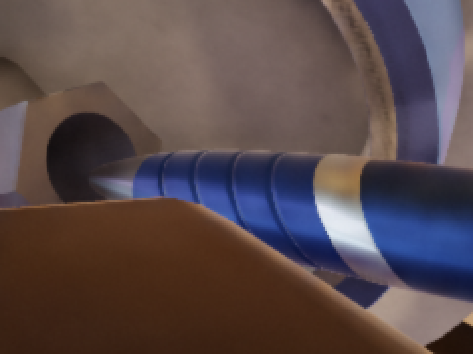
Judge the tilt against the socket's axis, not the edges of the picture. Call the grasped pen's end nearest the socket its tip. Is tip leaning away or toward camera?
away
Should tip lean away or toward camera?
toward
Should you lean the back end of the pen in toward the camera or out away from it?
away
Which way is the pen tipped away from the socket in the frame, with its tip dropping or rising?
rising
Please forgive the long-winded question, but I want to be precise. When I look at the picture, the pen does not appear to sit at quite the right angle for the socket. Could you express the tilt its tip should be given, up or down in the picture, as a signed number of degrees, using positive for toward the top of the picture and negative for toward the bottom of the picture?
-13°
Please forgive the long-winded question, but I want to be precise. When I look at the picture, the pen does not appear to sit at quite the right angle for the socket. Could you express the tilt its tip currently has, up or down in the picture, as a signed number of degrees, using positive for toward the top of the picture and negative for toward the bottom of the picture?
+13°
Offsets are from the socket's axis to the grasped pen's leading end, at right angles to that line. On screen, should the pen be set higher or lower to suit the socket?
higher
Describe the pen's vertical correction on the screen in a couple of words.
Move it up
